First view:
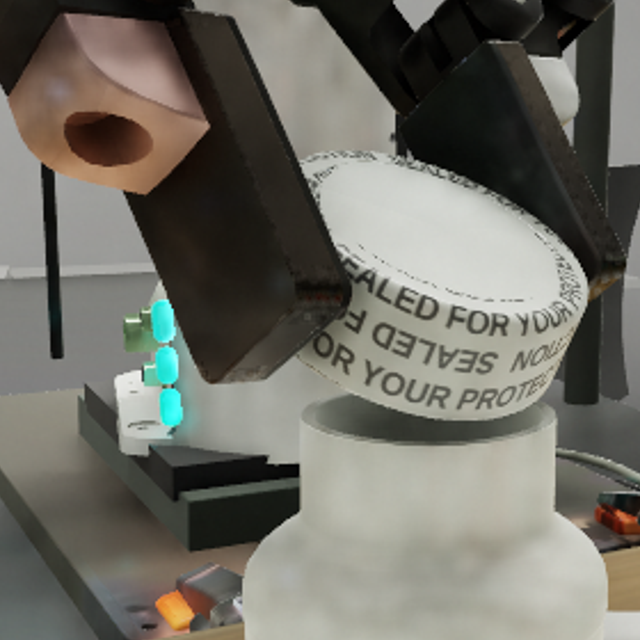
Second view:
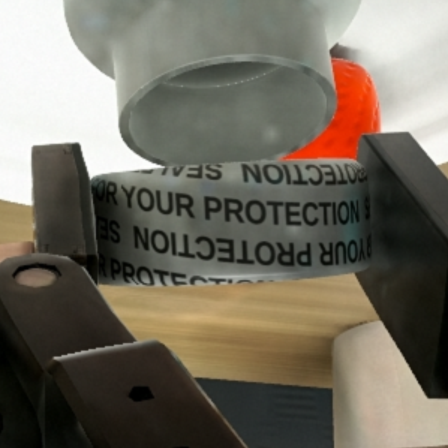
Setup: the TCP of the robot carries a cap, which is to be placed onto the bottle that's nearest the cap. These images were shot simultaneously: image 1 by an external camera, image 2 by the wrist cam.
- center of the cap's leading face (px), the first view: (399, 331)
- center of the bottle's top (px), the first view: (429, 411)
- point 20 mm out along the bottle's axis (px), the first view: (431, 253)
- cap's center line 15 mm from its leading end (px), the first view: (441, 229)
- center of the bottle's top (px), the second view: (227, 119)
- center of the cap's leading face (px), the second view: (222, 167)
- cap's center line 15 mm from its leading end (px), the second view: (227, 274)
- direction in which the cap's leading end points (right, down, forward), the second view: [-0.06, -1.00, -0.03]
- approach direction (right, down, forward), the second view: [-0.04, -0.90, 0.44]
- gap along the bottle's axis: 10 mm
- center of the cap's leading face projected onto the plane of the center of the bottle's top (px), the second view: (215, 107)
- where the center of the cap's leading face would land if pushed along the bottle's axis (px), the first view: (398, 409)
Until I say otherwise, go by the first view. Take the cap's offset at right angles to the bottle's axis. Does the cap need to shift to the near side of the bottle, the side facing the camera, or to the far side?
near
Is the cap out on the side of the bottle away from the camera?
Yes
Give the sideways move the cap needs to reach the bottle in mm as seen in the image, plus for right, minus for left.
+4 mm
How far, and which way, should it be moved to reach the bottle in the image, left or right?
4 mm right
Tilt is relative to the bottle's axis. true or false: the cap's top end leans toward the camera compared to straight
true
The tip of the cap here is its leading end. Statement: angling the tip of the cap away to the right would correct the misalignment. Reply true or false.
true
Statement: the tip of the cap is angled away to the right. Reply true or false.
false
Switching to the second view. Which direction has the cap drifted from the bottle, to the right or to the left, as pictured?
It has drifted to the left.
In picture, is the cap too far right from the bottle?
No
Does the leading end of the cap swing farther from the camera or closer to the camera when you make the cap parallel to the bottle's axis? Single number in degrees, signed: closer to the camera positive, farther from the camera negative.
-27
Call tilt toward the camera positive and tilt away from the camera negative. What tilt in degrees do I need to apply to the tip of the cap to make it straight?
-27°
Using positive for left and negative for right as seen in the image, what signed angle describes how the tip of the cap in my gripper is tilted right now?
-3°
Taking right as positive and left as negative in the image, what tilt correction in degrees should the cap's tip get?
-3°
